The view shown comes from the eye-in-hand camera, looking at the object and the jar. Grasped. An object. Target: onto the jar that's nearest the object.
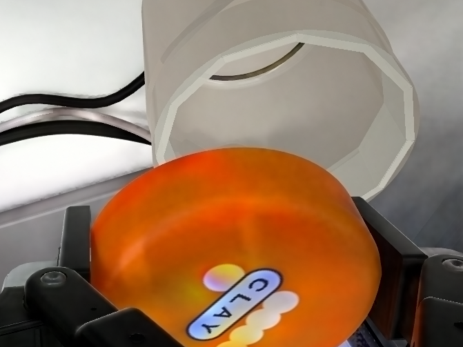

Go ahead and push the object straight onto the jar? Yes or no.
No. Tilt the object's tail end 4 degrees to the left, pivoting on its leading end. Shift the object 22 mm to the right and 19 mm nearer to the camera. Then push it straight on.
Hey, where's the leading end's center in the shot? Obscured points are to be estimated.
[219, 254]
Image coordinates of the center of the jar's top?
[282, 148]
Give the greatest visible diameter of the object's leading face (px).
275
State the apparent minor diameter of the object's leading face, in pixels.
185
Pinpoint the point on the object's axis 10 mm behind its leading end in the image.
[227, 283]
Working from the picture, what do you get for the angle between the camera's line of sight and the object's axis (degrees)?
48
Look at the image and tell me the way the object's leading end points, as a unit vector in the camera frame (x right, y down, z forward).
[-0.04, -0.64, 0.77]
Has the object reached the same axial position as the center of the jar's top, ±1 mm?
no
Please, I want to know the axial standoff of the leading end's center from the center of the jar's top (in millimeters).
15
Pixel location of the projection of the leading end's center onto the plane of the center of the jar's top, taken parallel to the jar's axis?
[213, 215]
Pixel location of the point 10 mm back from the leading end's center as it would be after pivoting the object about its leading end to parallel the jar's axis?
[224, 284]
